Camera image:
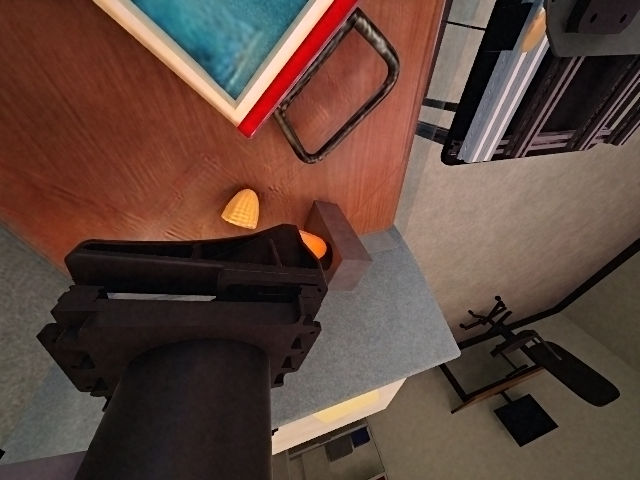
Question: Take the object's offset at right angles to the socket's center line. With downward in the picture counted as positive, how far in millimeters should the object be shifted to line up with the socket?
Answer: +7.6 mm
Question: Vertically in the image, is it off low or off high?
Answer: High
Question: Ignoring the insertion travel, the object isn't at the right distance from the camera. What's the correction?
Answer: Move it farther from the camera.
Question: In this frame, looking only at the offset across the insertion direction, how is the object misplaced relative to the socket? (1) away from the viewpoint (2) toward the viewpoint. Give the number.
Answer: 2
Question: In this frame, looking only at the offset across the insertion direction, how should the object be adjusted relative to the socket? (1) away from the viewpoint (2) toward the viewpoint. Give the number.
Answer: 1
